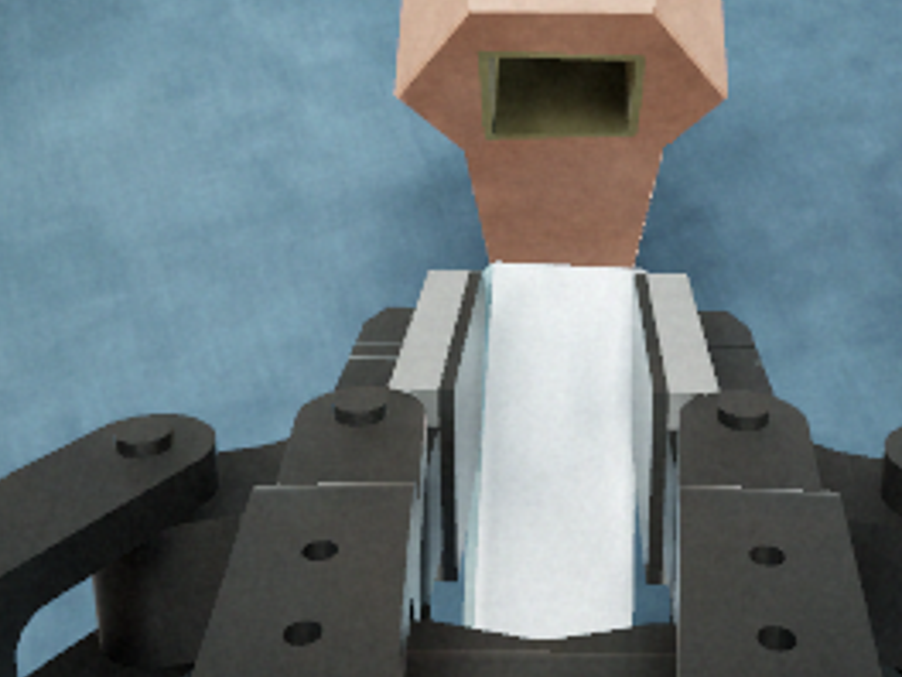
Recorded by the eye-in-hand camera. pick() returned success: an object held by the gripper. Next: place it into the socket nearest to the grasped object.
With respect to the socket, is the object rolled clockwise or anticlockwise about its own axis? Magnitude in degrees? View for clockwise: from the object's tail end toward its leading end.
clockwise, 11°

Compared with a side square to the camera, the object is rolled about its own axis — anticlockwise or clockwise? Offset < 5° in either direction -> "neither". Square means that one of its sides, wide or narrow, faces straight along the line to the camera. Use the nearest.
clockwise

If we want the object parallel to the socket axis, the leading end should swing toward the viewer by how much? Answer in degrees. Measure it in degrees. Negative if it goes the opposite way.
-11
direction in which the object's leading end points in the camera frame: [0.00, -0.95, 0.31]

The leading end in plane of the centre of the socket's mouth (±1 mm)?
no
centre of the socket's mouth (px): (561, 98)
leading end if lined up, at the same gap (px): (560, 273)
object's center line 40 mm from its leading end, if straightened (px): (555, 579)
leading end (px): (557, 273)

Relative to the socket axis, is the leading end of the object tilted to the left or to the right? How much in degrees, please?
0°

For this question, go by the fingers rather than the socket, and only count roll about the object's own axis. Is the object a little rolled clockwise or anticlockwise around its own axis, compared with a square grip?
clockwise
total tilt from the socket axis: 11°
